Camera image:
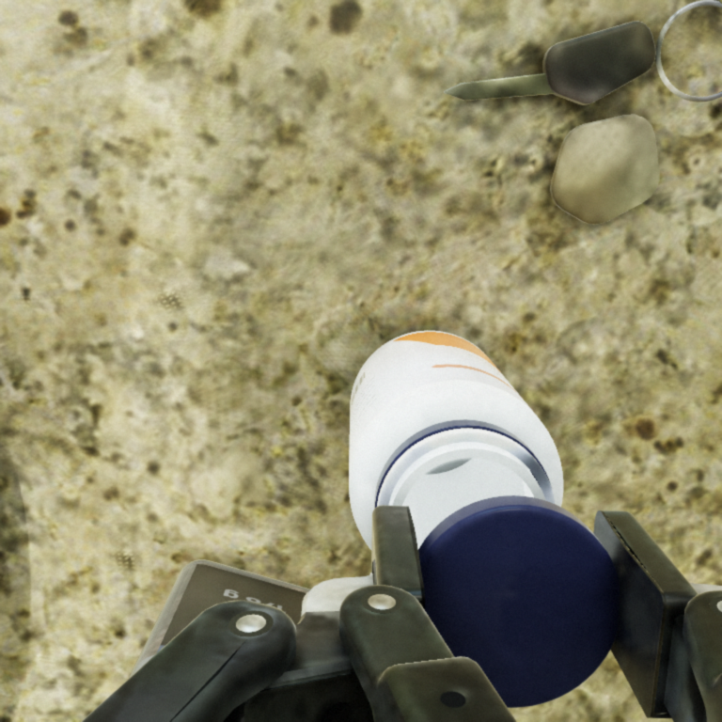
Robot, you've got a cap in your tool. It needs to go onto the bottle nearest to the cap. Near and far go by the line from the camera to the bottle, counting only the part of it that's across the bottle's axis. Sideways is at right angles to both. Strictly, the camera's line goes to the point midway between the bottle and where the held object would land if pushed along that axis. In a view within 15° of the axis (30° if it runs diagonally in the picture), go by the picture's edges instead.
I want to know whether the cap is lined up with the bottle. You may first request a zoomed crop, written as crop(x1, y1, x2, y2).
crop(290, 332, 680, 722)
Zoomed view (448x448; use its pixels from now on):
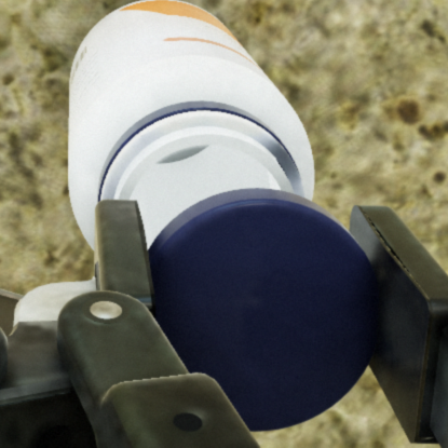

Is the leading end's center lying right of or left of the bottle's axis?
Right

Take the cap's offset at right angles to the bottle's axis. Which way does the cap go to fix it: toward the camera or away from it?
Toward the camera, 7.7 mm.

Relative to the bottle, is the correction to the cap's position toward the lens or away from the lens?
Toward the lens

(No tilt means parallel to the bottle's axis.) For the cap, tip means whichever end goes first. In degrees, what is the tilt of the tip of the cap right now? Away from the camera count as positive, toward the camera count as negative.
+2°

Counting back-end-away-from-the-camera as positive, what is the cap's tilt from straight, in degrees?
-2 degrees

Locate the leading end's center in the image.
(252, 302)

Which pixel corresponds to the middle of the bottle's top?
(206, 222)

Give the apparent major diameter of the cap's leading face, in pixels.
239 px

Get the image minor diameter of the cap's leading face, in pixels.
223 px

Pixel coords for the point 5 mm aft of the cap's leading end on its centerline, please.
(258, 315)

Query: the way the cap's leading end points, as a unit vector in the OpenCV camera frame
[-0.01, -0.15, 0.99]

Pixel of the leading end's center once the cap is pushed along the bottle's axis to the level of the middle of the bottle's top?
(233, 255)

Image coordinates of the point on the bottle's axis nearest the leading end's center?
(221, 266)

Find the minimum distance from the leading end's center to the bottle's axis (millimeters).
8.1 mm
